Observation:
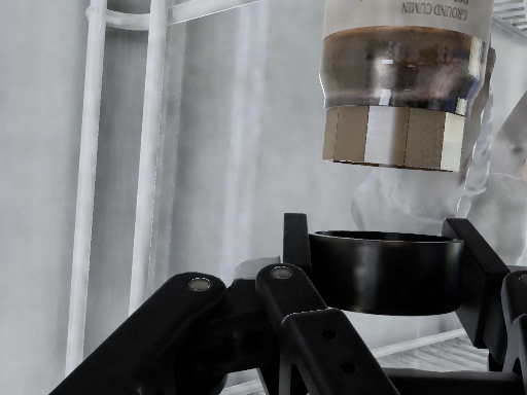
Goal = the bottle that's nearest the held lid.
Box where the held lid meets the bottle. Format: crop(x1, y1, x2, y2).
crop(240, 120, 500, 380)
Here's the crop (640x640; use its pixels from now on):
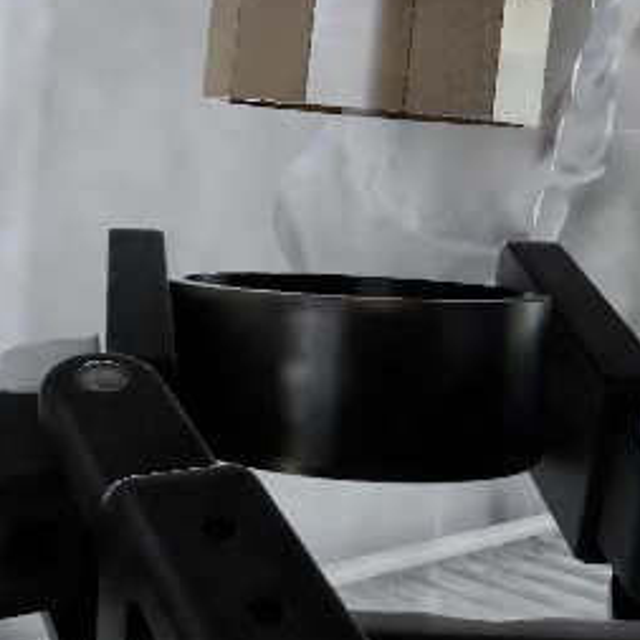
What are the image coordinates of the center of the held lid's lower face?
[352, 284]
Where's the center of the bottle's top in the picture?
[367, 114]
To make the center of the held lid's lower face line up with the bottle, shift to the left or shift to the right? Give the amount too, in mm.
0.1 mm left
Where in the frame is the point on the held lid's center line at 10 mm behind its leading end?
[349, 369]
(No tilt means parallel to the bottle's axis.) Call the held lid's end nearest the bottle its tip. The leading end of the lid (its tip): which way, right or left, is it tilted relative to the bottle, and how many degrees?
Left, 3°
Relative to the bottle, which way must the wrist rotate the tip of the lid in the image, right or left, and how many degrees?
Right, 3 degrees
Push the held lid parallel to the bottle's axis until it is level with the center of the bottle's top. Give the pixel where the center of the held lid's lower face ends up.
[368, 114]
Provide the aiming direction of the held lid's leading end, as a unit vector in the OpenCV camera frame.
[0.04, -1.00, 0.00]
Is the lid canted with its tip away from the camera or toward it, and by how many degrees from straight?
Tip away from the camera, 2°
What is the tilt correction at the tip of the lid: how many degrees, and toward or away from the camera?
2° toward the camera
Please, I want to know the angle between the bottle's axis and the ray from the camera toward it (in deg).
88
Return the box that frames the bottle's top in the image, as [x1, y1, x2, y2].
[205, 99, 539, 129]
